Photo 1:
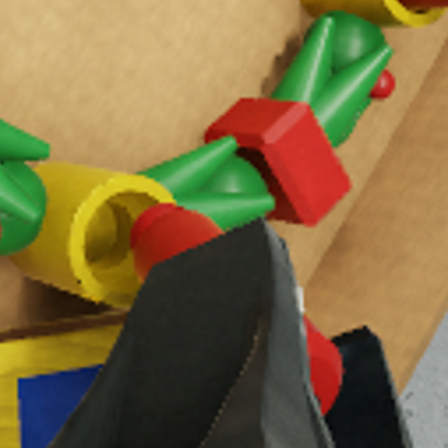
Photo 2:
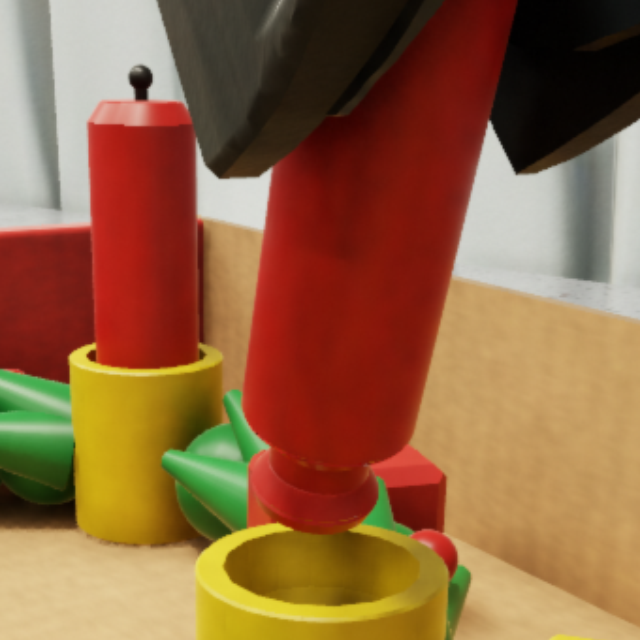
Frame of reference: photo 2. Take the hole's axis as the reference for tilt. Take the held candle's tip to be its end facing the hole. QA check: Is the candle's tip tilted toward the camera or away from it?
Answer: The tip is tilted 18° away from the camera.
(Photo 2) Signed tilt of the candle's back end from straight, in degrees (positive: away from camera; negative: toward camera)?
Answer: -18°
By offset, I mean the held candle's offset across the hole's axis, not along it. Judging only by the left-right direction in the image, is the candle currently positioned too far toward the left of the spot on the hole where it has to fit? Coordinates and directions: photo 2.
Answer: Yes
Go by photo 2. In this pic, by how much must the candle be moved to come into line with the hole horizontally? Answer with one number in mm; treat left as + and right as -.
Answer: -1 mm
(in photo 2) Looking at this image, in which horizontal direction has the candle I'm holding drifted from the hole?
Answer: To the left.
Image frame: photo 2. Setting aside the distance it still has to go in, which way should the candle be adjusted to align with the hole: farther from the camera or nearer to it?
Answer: Nearer
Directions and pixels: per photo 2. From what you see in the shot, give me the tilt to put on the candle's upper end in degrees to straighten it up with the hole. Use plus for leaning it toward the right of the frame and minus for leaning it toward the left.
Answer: -7°
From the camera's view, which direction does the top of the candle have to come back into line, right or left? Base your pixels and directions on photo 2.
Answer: Left
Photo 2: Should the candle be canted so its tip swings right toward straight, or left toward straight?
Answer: Right
